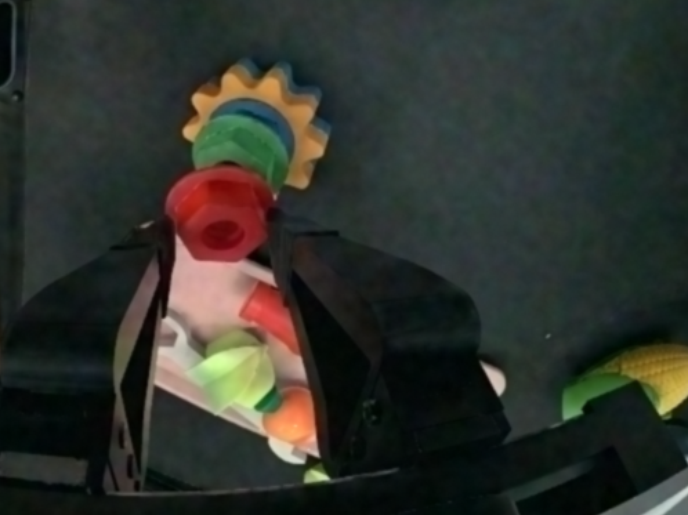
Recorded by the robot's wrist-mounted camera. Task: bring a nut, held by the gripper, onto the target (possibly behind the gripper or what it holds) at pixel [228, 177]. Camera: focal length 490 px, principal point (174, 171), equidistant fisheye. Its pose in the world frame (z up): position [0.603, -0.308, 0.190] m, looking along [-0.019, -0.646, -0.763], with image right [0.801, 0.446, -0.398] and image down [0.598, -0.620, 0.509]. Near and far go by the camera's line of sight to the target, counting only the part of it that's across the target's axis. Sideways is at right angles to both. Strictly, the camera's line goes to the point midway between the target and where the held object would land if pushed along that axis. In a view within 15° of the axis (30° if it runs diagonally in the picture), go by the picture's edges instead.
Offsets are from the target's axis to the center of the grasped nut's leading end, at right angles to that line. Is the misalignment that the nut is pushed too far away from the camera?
Yes
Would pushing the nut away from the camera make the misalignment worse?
Yes
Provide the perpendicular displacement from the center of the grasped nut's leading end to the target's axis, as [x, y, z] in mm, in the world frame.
[-2.8, 4.0, 0.0]
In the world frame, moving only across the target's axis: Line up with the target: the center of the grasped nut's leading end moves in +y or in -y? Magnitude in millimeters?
+y, 4.0 mm
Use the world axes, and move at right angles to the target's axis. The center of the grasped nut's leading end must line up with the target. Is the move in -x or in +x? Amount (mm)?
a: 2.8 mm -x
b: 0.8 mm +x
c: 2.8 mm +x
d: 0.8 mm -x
a
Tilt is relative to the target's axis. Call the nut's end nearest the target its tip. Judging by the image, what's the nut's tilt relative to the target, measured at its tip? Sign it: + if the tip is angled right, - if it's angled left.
-24.0°
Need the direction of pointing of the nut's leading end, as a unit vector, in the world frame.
[-0.39, -0.12, -0.91]
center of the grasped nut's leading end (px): (219, 206)
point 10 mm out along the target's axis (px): (218, 194)
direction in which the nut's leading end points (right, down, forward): [-0.01, -0.63, 0.78]
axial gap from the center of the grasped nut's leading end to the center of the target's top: 9.7 mm
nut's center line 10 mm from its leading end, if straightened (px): (208, 225)
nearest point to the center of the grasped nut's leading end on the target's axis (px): (219, 194)
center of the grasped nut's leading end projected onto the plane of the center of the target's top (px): (229, 190)
